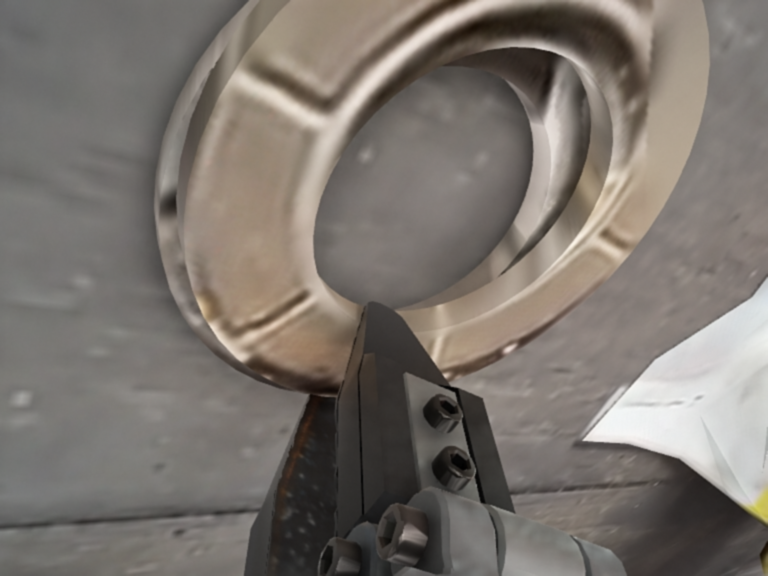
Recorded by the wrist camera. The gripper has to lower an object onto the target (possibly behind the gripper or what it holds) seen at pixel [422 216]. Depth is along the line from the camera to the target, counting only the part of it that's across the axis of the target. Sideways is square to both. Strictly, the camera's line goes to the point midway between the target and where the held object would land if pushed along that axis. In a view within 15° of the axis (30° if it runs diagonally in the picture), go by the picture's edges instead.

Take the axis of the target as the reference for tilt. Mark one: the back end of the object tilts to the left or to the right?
left
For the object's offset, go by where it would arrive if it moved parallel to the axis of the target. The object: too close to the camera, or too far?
Too close
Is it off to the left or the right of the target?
right
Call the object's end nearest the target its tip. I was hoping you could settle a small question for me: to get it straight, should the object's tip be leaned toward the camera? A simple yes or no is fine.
No
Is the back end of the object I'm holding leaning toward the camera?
No.
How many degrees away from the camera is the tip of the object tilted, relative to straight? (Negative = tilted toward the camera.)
-3°
